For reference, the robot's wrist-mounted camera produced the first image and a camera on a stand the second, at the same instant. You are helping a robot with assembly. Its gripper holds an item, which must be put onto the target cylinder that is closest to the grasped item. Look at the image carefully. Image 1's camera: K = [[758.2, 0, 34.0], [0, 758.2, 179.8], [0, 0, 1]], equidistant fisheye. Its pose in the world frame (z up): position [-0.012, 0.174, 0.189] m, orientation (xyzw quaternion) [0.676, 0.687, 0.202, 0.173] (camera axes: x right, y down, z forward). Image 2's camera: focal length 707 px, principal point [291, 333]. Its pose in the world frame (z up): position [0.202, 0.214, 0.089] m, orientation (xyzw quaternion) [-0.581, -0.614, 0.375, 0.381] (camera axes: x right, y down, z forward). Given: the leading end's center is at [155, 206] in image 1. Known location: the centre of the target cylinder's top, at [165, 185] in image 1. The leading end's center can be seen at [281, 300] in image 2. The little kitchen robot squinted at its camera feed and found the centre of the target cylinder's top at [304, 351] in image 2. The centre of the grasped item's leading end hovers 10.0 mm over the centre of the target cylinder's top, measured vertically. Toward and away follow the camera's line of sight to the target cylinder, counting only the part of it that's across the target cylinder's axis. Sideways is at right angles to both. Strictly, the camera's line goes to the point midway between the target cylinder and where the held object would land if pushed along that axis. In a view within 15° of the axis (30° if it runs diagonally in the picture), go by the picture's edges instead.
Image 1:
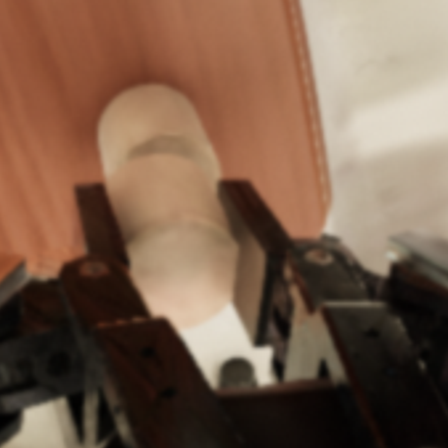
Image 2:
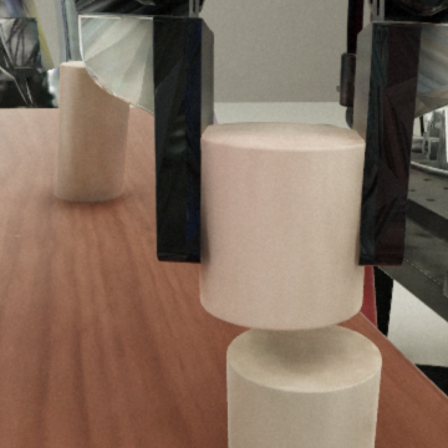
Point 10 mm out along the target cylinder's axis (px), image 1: [173, 207]
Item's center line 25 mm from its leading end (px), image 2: [285, 159]
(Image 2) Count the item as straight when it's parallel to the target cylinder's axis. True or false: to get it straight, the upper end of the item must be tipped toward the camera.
True
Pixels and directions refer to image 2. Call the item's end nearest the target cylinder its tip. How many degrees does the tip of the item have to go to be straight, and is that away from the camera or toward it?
2°, away from the camera
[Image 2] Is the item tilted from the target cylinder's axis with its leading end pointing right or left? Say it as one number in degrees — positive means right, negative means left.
0
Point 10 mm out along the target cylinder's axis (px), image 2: [306, 301]
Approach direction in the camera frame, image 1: [-0.03, -0.51, 0.86]
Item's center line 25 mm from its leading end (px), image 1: [175, 267]
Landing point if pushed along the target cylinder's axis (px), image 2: [280, 350]
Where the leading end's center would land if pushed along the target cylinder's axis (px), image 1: [148, 185]
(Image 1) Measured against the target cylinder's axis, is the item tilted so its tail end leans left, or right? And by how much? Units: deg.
Right, 1 degree
